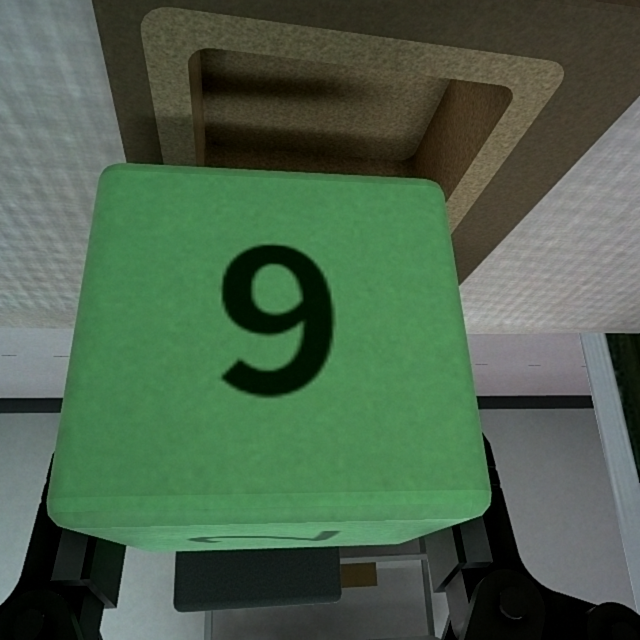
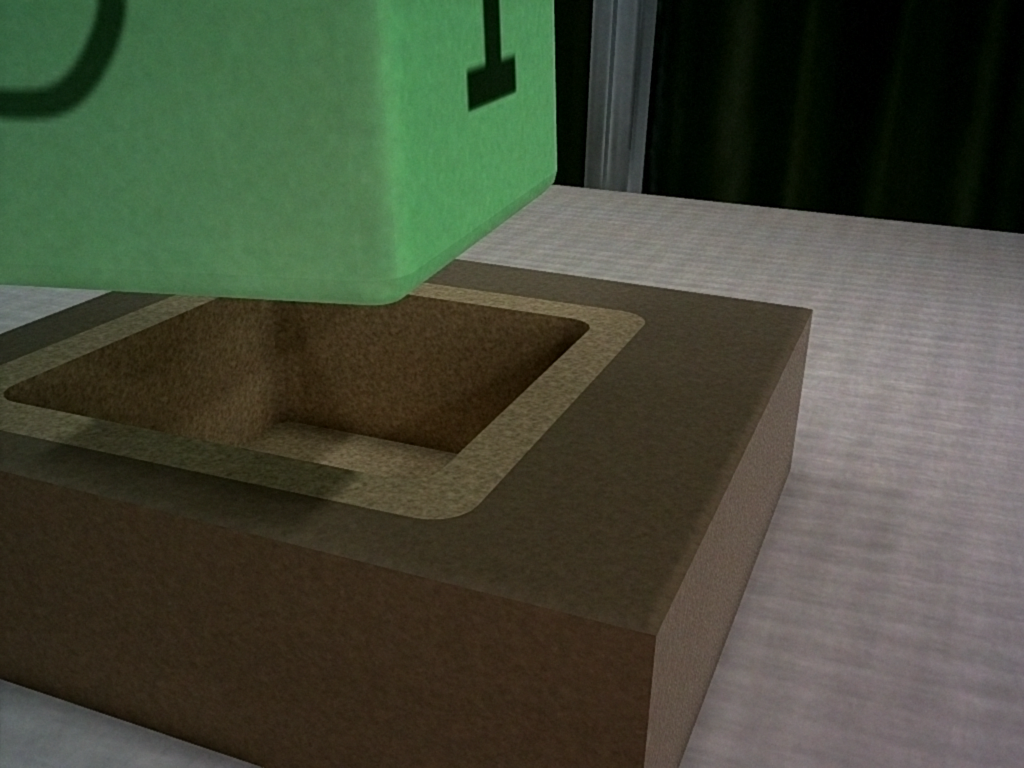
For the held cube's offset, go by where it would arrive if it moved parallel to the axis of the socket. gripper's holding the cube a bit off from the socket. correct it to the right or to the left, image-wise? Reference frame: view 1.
to the right
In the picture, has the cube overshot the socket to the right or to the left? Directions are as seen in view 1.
It has overshot to the left.
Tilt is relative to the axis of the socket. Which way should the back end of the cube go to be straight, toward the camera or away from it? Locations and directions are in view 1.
Away from the camera, by 4°.
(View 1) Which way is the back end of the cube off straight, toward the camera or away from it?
Toward the camera, by 4°.
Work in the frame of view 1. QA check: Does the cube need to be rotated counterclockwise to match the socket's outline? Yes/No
No
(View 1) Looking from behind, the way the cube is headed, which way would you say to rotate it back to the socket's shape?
Clockwise.
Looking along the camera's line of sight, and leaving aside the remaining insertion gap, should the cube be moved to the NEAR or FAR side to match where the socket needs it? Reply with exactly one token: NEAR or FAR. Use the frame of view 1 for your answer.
FAR
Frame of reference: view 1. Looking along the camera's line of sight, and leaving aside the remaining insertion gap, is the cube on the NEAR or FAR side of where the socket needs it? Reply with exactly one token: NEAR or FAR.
NEAR
